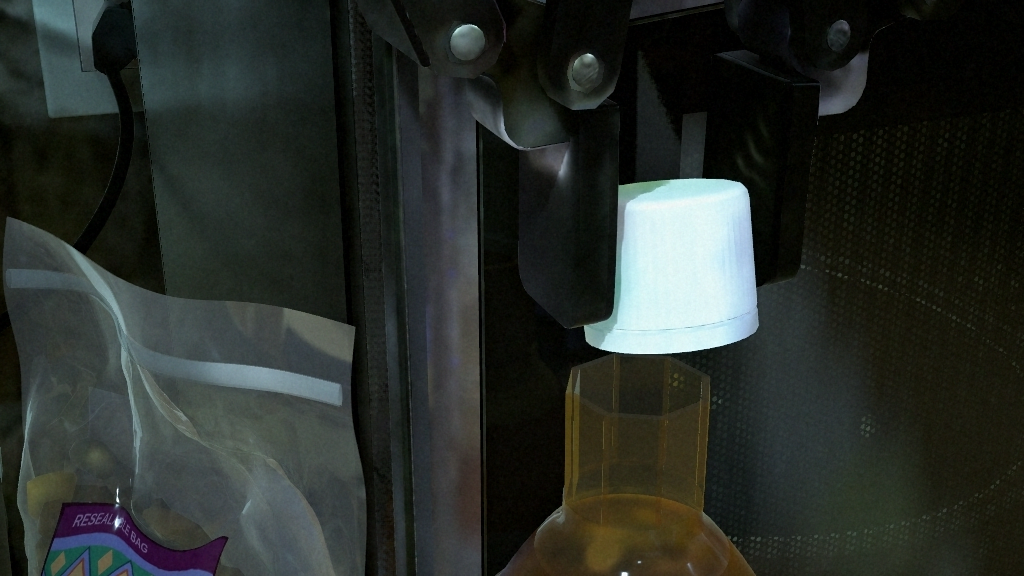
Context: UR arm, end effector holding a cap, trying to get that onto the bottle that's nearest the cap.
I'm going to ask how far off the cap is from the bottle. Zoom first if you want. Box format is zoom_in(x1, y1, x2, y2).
zoom_in(470, 130, 870, 530)
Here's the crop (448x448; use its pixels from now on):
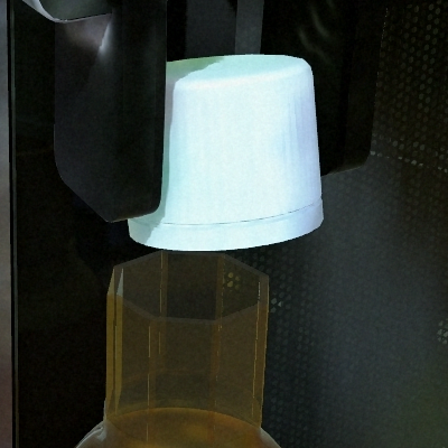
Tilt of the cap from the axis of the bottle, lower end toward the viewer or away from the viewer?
toward
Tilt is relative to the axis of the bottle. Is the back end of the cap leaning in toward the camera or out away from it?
away
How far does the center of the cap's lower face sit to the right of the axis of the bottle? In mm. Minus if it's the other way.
5.2
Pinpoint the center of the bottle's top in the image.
[188, 284]
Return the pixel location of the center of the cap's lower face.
[225, 225]
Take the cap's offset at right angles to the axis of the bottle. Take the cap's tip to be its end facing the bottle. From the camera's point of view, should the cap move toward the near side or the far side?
Toward the near side.
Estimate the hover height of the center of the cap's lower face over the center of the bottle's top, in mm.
7.1
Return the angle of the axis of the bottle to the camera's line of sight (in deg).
63
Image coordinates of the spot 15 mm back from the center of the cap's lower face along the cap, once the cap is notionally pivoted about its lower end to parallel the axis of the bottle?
[229, 135]
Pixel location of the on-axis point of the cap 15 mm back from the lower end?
[217, 130]
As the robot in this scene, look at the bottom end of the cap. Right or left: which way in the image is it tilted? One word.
right
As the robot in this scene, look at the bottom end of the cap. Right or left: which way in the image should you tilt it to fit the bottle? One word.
left
